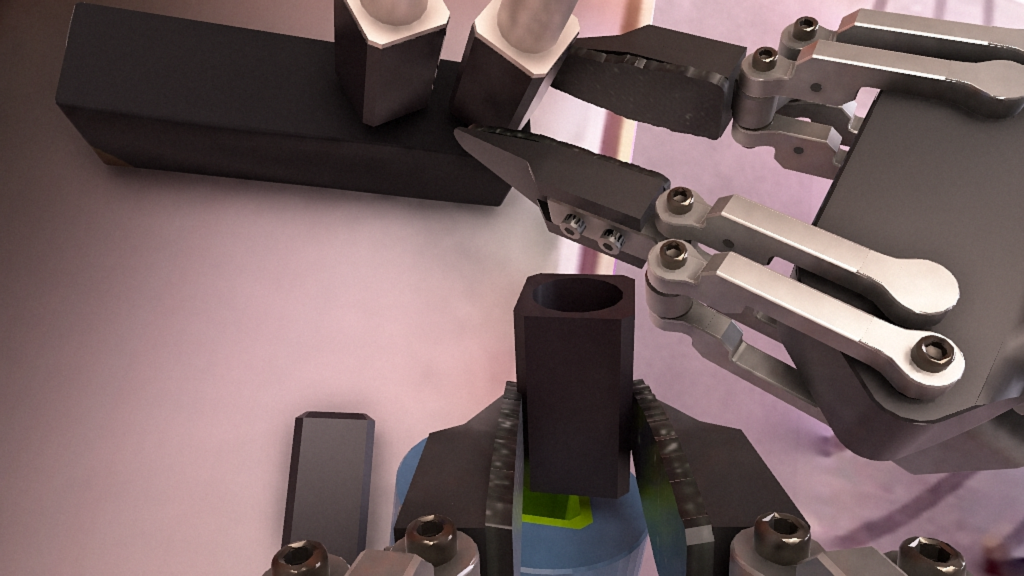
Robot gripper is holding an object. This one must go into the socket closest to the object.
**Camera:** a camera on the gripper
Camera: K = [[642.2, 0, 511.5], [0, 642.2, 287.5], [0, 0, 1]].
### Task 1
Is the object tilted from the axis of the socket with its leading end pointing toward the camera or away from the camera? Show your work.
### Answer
If it were straight, the object would be seen about 60° from end-on
It's seen about 52° from end-on
Its tail end leans 60 - 52 = 8° toward the camera, so its leading end points away from the camera
=> Away
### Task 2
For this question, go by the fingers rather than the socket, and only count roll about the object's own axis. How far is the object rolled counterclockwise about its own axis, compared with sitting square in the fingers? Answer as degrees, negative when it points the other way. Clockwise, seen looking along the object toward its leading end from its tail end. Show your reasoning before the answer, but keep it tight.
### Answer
Across its leading end, its midline runs from [530, 465] to [626, 472]
Square in the fingers, that would run from [529, 469] to [626, 468]
So it's rolled about 8° clockwise
=> -8
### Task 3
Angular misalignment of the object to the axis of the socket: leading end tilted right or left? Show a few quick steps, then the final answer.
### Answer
Leading end at [577, 469]
30 mm back along its center line: [577, 337]
If it were straight, that would be at [603, 332]
The difference has a component of 25.5 px left
At about 5.3 px/mm, that's 25.5 / 5.3 = 4.8 mm
Its tail end leans asin(4.8 / 30) = 9° that way, so its leading end points right
=> Right
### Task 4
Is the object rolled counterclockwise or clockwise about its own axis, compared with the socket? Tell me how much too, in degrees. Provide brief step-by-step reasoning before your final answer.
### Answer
Across its leading end, its midline runs from [530, 465] to [626, 472]
Matched to the socket, that would run from [529, 469] to [626, 468]
So it's rolled about 8° clockwise
=> Clockwise, 8°
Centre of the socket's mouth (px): [524, 482]
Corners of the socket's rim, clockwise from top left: [476, 447], [573, 461], [581, 522], [466, 506]
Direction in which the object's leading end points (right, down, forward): [0.04, 0.93, 0.37]
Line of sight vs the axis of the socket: 58°
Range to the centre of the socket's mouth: 14.0 cm
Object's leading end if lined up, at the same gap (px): [528, 459]
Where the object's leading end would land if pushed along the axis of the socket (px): [573, 491]
